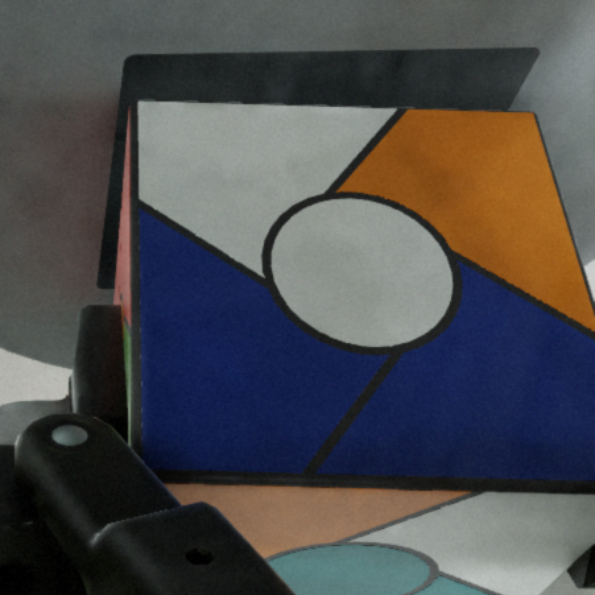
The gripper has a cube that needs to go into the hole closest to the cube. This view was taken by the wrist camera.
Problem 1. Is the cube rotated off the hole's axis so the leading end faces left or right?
Right

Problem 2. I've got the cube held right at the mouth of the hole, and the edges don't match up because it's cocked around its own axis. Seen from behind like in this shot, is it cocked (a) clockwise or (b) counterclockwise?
b

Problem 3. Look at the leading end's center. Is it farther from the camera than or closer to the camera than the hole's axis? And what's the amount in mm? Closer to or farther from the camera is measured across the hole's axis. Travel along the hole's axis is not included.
Farther, 5.2 mm

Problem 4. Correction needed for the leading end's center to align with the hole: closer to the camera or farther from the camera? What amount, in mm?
Closer, 5.2 mm

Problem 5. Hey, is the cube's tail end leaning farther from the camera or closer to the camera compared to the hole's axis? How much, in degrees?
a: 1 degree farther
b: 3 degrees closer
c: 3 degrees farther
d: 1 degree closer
b

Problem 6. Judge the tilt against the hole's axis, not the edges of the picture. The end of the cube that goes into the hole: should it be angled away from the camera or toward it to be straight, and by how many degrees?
Toward the camera, 3°
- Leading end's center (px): [298, 226]
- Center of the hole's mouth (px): [292, 183]
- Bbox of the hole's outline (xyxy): [96, 47, 543, 289]
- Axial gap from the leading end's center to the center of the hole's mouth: 4.9 mm
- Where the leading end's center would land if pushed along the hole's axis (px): [292, 202]
